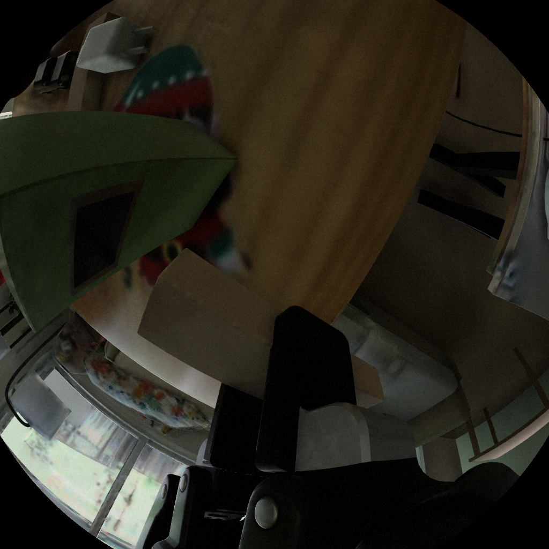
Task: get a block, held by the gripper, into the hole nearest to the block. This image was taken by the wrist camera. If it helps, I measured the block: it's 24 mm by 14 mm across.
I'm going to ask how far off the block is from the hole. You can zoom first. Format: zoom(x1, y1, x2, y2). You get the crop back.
zoom(0, 90, 340, 430)
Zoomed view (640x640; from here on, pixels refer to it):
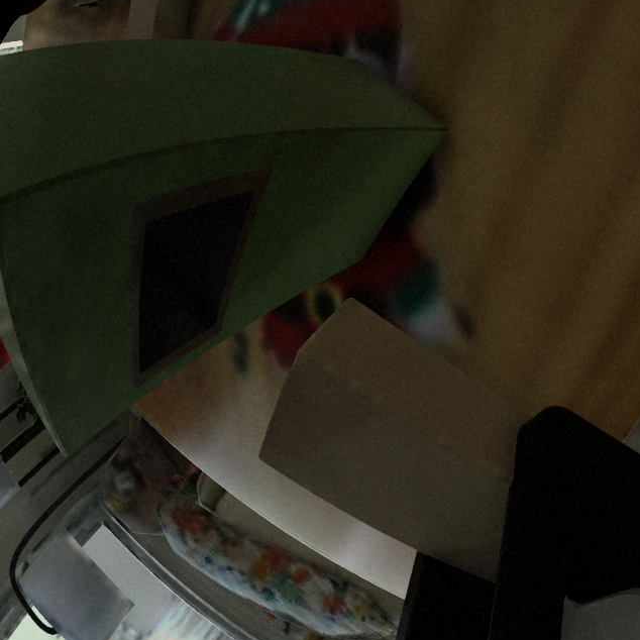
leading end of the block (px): [297, 380]
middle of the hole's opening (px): [187, 286]
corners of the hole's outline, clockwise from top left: [146, 223], [255, 189], [215, 325], [139, 374]
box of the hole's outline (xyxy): [139, 189, 255, 374]
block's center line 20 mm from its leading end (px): [419, 458]
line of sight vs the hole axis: 59 degrees
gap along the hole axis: 18.1 mm
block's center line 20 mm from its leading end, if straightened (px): [408, 477]

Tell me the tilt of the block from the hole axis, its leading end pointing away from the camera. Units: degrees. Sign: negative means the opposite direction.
-4

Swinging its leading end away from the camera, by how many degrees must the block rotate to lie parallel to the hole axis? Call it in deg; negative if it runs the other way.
4

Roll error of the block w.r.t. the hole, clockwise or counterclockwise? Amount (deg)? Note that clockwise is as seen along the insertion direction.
4 degrees clockwise

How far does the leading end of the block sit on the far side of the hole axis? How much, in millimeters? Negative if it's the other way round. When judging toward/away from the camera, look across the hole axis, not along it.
7.5

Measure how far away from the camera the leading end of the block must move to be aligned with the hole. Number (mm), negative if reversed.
-7.5

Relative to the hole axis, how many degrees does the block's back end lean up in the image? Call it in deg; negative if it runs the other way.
9

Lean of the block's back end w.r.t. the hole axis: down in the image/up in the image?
up

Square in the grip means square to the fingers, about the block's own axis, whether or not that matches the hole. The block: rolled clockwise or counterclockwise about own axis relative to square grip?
clockwise
